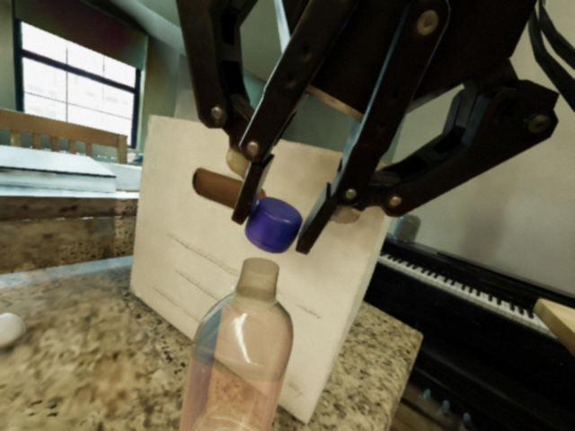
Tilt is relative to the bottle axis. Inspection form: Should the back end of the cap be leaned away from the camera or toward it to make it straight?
The back end should be leaned 12.4° away from the camera.
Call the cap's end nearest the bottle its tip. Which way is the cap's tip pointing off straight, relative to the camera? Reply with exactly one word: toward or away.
away
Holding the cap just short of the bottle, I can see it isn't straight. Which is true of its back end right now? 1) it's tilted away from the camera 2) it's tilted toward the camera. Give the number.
2
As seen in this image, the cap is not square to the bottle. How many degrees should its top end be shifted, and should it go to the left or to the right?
12.5 degrees, to the left
